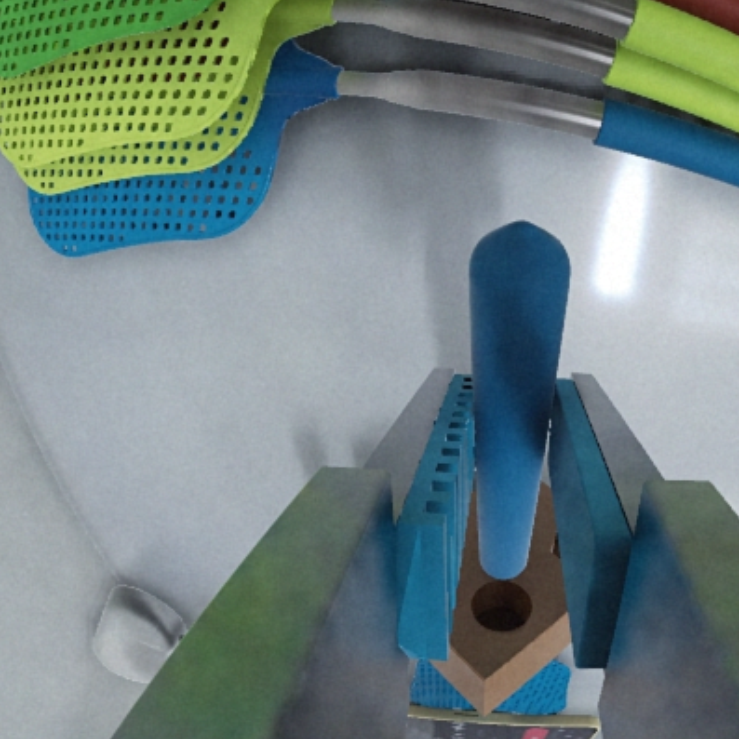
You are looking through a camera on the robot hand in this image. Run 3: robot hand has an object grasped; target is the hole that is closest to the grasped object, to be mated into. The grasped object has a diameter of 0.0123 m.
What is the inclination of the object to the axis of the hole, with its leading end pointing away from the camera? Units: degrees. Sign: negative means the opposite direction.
15
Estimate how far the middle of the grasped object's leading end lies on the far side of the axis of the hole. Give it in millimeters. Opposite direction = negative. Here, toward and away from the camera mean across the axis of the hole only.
4.1
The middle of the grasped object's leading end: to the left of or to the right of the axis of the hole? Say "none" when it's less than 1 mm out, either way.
none
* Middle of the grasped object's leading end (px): [503, 557]
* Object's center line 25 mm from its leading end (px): [505, 514]
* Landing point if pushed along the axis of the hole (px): [500, 593]
